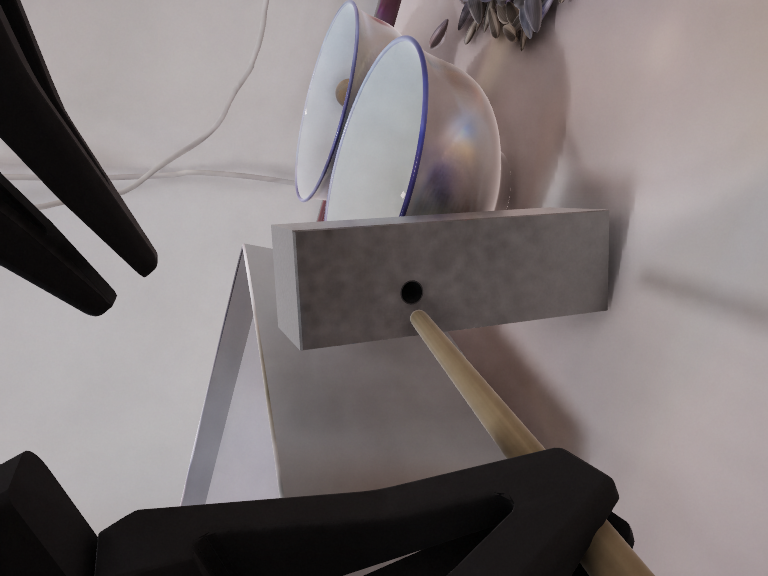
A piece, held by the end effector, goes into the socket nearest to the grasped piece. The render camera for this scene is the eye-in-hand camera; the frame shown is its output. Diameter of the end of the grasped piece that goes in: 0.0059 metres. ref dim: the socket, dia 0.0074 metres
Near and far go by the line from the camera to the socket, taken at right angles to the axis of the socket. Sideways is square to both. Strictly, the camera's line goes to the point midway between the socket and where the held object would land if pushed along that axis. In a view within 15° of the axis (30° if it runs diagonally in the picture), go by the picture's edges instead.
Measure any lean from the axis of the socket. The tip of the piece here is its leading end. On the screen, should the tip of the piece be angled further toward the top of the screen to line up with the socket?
No

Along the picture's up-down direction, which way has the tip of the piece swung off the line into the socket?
Upward

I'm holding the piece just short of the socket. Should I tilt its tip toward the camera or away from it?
Toward the camera.

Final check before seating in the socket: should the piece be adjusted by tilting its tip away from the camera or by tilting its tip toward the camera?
It should be adjusted by tilting its tip 6° toward the camera.

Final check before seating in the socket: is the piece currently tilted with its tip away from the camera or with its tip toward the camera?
It is tilted with its tip 6° away from the camera.

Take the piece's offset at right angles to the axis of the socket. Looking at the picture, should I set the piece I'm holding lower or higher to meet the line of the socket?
higher

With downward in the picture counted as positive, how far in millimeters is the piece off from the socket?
+6.6 mm

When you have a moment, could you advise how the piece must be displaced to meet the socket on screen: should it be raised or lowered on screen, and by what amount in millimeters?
Raised, 6.6 mm
